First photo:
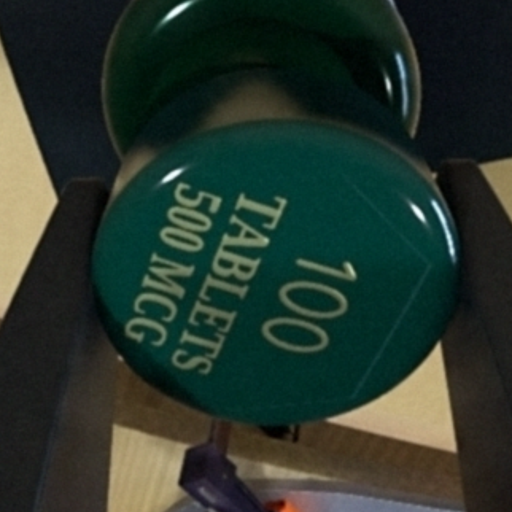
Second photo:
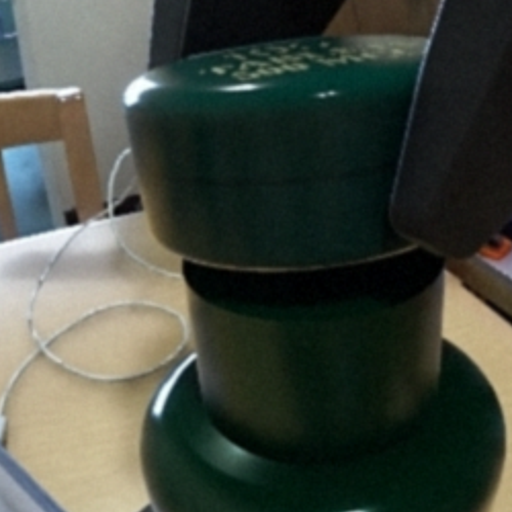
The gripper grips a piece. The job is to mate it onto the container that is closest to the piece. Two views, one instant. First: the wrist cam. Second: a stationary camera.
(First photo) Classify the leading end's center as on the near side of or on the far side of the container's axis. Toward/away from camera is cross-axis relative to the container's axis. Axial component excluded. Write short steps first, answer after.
The first photo: leading end at [273, 216], container at [247, 177]
The second photo: leading end at [311, 202], container at [313, 251]
Let g be the gap along the axis, d the offset away from the first photo's camera, and s the offset to the right in the first photo
s ≈ 3.9 mm
In the first photo it looks 4.2 mm out along the axis: 0.47 g + 0.88 d - 0.04 s = 4.2
In the second photo it looks 5.9 mm out along the axis: 0.9 g + 0.25 d + 0.37 s = 5.9
Solving: g = 4.2 mm, d = 2.7 mm
=> Far side
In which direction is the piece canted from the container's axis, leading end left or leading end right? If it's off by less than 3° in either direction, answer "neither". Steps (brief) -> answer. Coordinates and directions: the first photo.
Leading end at [273, 216]
10 mm back along its center line: [275, 261]
If it were straight, that would be at [269, 260]
The difference has a component of 6.0 px right
At about 8.86 px/mm, that's 6.0 / 8.86 = 0.7 mm
Its tail end leans asin(0.7 / 10) = 4° that way, so its leading end points left
=> Left
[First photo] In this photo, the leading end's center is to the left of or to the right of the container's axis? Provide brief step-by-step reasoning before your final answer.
Leading end at [273, 216], container at [247, 177]
Gap along the axis ≈ 4.2 mm
Pushed straight on, it lands at [275, 200]
Its miss has a component of 30.9 px right
Scale that way ≈ 7.83 px/mm
Offset = 30.9 / 7.83 = 3.9 mm
=> Right
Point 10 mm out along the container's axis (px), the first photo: [240, 217]
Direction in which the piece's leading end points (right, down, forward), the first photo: [0.02, -0.41, 0.91]
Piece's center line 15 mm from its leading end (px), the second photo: [297, 80]
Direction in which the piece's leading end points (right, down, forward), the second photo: [0.12, 0.90, 0.43]
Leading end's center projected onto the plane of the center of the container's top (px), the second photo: [312, 234]
